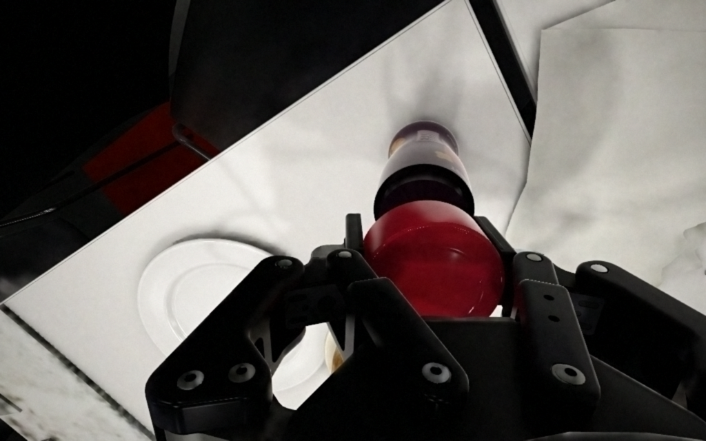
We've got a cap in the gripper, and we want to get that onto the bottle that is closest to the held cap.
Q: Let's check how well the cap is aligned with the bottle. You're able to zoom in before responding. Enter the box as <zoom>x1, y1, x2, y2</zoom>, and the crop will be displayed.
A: <zoom>300, 100, 540, 340</zoom>
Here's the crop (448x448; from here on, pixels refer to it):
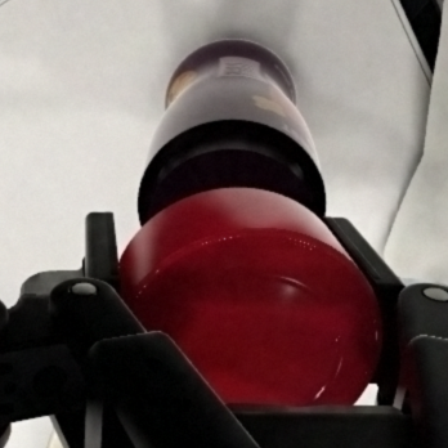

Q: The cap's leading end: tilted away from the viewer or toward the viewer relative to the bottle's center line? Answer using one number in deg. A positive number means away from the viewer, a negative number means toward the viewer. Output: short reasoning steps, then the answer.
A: Leading end at (228, 296)
20 mm back along its center line: (246, 349)
If it were straight, that would be at (227, 353)
The difference has a component of 4.2 px toward the viewer
At about 4.37 px/mm, that's 4.2 / 4.37 = 1.0 mm
Its tail end leans asin(1.0 / 20) = 3° that way, so its leading end points away from the viewer
Answer: 3

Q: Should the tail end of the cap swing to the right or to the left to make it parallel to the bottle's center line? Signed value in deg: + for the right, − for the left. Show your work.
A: Leading end at (228, 296)
20 mm back along its center line: (246, 349)
If it were straight, that would be at (227, 353)
The difference has a component of 19.0 px to the right
At about 5.46 px/mm, that's 19.0 / 5.46 = 3.5 mm
Its tail end leans asin(3.5 / 20) = 10° that way, so its leading end points to the left
Answer: -10

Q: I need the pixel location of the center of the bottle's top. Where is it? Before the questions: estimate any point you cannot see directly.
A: (229, 227)

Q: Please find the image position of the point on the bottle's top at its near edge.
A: (229, 147)

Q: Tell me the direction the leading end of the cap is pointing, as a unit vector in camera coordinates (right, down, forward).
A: [-0.01, -0.40, 0.92]

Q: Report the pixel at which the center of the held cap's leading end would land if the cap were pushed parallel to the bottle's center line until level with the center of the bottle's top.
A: (228, 228)
